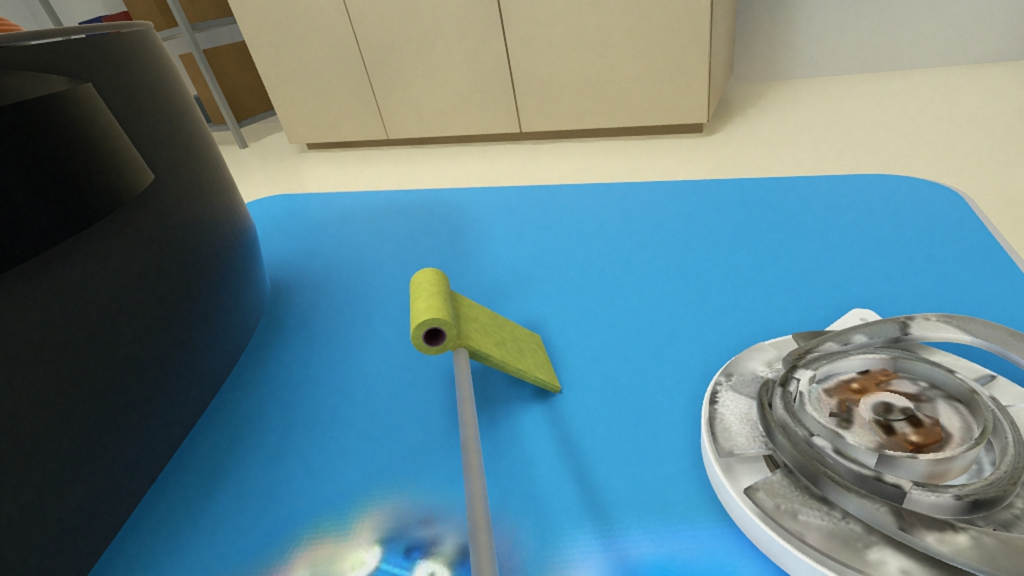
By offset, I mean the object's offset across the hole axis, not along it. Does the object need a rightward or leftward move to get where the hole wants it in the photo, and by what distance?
Leftward, 9 mm

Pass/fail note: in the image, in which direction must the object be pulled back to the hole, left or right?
Left

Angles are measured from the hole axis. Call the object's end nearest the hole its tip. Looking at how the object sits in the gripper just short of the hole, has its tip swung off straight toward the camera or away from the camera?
Its tip has swung 6° away from the camera.

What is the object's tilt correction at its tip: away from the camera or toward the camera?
The tip needs 6° toward the camera.

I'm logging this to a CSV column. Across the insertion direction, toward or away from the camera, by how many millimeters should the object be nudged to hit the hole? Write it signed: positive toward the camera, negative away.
9

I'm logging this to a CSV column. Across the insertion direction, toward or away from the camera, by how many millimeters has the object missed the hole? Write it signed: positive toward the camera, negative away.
-9
